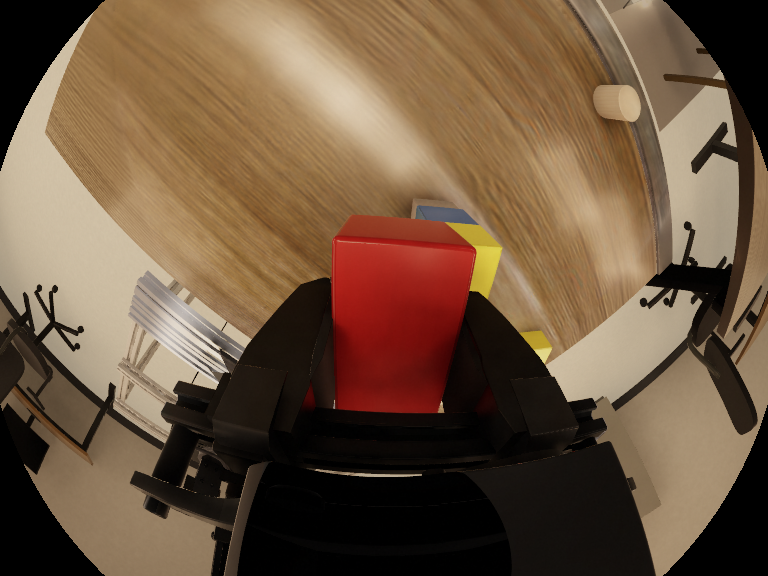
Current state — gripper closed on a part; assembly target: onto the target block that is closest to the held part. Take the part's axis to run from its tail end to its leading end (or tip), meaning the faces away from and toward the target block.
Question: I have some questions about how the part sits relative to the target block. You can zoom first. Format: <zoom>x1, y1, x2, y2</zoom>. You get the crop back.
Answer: <zoom>270, 70, 620, 420</zoom>
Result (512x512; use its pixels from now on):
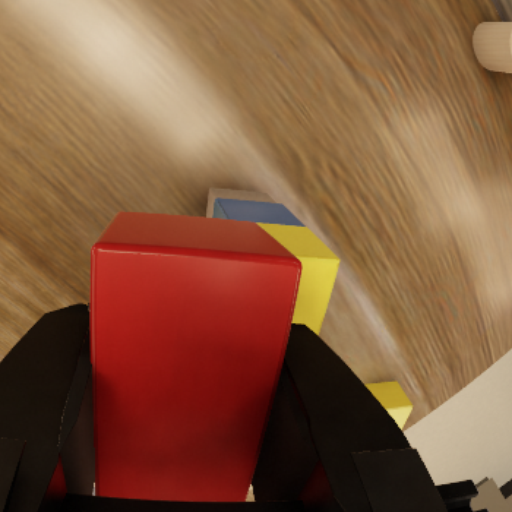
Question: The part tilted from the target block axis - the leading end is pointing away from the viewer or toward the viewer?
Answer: Away
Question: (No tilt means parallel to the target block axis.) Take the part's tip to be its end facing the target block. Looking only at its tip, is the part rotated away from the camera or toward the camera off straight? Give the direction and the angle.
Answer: Away from the camera, 9°
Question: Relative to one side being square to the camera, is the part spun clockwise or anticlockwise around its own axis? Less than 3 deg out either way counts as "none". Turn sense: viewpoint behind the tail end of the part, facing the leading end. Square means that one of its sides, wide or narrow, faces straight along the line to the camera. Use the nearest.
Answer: Clockwise
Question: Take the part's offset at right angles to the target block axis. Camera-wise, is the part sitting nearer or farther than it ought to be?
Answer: nearer
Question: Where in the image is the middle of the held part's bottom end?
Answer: (176, 345)
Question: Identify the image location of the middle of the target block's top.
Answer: (276, 342)
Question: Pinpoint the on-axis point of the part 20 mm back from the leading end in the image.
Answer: (178, 393)
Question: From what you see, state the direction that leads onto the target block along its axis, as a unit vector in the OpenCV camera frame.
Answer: [-0.05, -0.54, 0.84]
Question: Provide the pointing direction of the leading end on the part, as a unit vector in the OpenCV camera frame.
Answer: [-0.01, -0.40, 0.92]
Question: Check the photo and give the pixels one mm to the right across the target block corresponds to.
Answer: 3.1
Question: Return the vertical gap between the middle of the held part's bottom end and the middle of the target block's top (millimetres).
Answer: 23.9
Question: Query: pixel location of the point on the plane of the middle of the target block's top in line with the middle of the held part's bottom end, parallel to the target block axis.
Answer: (170, 295)
